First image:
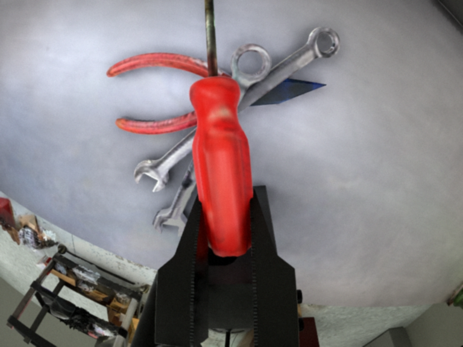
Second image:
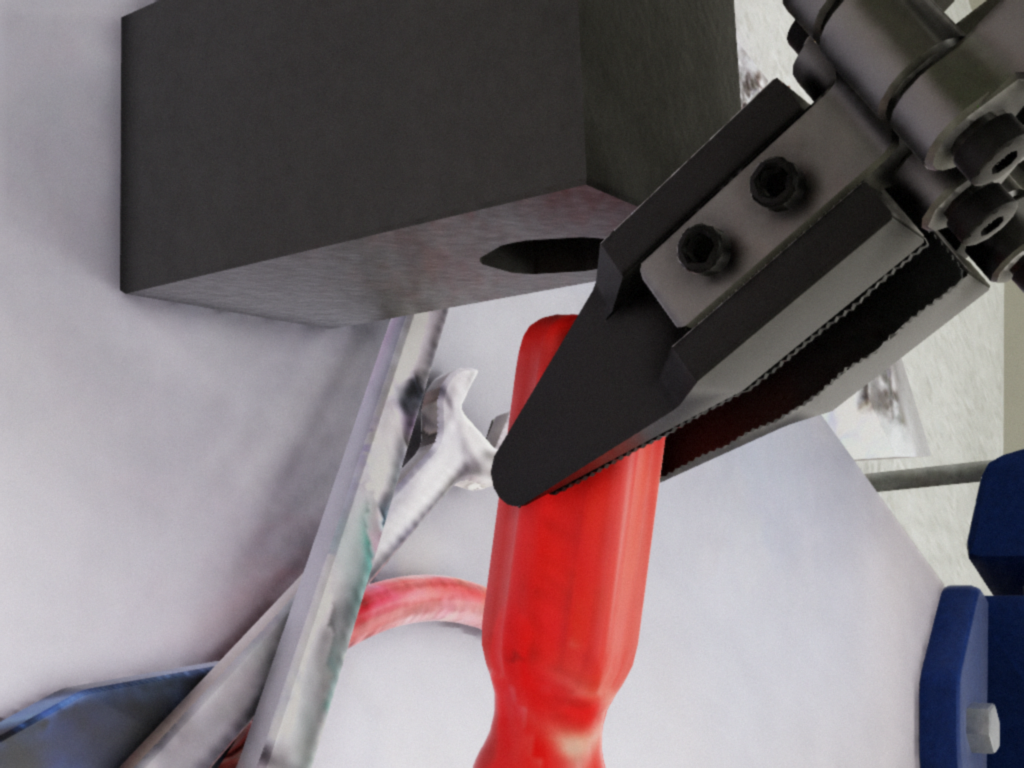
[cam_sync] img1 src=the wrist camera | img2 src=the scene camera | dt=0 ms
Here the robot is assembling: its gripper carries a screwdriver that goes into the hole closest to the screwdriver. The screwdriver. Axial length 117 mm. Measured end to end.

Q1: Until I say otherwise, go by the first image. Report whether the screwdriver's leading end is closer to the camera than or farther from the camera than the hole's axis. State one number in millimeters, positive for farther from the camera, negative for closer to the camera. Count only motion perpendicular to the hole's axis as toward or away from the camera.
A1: -12.9

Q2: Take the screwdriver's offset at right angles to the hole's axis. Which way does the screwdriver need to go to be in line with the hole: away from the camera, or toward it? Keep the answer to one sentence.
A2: It needs to go away from the camera.

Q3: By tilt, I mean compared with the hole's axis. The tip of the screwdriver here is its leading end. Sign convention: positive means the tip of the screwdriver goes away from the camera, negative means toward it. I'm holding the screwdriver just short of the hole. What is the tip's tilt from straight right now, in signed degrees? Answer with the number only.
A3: -12

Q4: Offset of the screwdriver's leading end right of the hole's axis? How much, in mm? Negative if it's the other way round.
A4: 5.3

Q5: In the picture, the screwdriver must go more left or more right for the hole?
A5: More left

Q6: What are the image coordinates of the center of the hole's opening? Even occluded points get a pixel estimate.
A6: (220, 249)

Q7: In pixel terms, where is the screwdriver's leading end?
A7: (231, 249)

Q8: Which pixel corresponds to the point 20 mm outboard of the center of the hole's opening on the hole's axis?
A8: (214, 218)

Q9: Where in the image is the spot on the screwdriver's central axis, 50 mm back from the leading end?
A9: (218, 128)

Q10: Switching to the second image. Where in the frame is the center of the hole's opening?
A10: (556, 256)

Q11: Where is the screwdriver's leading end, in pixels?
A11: (602, 318)

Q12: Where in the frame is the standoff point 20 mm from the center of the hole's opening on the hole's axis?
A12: (562, 392)

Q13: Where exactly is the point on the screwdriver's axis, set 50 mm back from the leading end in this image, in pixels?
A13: (549, 688)

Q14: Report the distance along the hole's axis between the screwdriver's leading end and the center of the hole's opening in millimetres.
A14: 11.9 mm

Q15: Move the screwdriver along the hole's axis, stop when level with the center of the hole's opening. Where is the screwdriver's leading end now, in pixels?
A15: (598, 232)

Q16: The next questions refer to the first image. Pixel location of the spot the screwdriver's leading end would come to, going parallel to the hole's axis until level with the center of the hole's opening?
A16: (234, 266)
